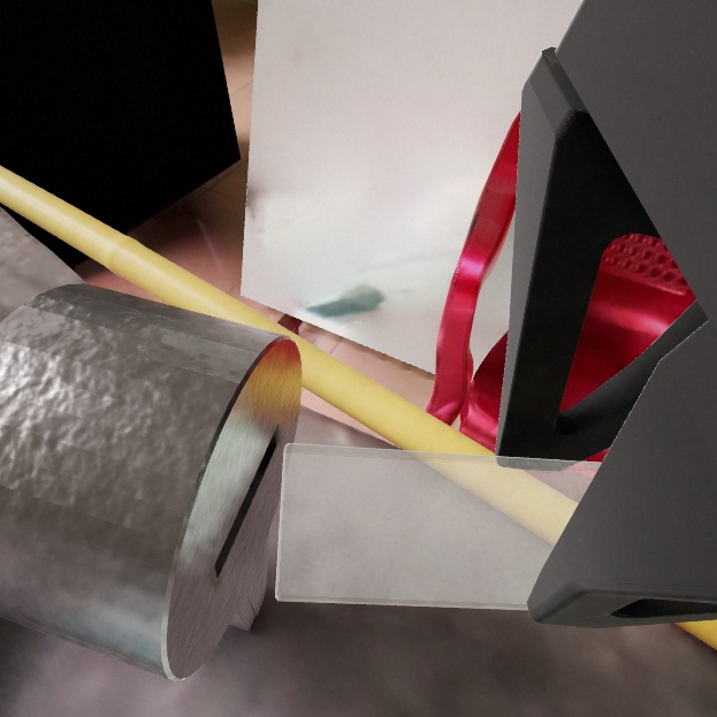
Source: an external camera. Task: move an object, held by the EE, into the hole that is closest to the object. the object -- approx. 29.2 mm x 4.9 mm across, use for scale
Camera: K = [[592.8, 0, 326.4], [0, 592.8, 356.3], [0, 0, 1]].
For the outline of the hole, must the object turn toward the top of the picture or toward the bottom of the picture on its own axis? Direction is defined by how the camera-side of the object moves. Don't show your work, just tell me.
Up

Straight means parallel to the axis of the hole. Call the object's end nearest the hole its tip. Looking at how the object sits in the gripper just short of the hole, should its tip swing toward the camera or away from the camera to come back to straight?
Its tip should swing 12° away from the camera.

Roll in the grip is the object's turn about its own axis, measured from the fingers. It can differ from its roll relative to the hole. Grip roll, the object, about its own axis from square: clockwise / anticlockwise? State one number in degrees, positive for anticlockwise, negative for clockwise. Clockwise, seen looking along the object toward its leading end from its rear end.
10

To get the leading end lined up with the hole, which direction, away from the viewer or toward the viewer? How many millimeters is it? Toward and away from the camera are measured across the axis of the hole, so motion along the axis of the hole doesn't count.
0.5 mm away
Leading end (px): (280, 517)
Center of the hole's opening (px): (248, 499)
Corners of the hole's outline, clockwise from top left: (275, 429), (276, 446), (217, 579), (214, 565)
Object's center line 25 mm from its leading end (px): (407, 524)
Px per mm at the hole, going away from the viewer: 1.1
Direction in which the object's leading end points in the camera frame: [-0.99, -0.08, -0.09]
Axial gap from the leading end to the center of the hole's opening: 7.1 mm
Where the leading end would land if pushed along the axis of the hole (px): (245, 507)
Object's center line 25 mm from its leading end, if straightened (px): (407, 557)
